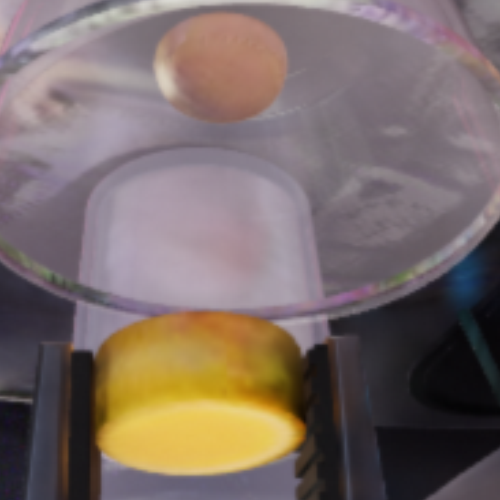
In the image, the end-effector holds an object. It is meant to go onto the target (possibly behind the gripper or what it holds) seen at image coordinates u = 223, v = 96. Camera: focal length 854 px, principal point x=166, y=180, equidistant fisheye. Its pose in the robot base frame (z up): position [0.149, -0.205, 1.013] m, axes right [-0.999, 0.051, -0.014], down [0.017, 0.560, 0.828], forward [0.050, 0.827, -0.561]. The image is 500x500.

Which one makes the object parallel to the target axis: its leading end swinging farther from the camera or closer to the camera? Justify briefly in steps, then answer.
If it were straight, the object would be seen about 68° from end-on
It's seen about 63° from end-on
Its rear end leans 68 - 63 = 5° closer to the camera, so its leading end points farther from the camera
So: Closer

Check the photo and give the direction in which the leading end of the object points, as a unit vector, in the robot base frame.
[0.01, 0.09, -1.00]

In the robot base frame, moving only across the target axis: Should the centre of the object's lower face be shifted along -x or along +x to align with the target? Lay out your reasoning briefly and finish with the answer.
Move right ≈ 5.0 mm, along [-1.00, 0.00, 0.00]
Move farther from the camera ≈ -7.1 mm, along [0.00, 1.00, 0.00]
x: 5.0 × -1.0 + -7.1 × 0.0 = -5.0 mm
So: -x

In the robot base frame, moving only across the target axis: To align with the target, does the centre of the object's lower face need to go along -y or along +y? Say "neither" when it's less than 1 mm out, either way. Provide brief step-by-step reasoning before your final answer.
Move right ≈ 5.0 mm, along [-1.00, 0.00, 0.00]
Move farther from the camera ≈ -7.1 mm, along [0.00, 1.00, 0.00]
y: 5.0 × 0.0 + -7.1 × 1.0 = -7.1 mm
So: -y

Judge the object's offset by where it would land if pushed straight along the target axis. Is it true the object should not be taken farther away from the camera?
Yes

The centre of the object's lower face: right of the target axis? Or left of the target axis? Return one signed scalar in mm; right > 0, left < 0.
-5.0

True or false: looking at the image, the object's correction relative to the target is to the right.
True

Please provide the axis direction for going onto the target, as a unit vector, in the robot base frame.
[0.00, 0.00, -1.00]
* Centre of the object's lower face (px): x=197, y=358
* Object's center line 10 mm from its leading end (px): x=198, y=417
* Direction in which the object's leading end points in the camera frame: [0.01, -0.77, 0.63]
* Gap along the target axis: 46.4 mm
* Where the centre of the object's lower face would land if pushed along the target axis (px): x=196, y=121
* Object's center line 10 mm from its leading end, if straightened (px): x=198, y=419
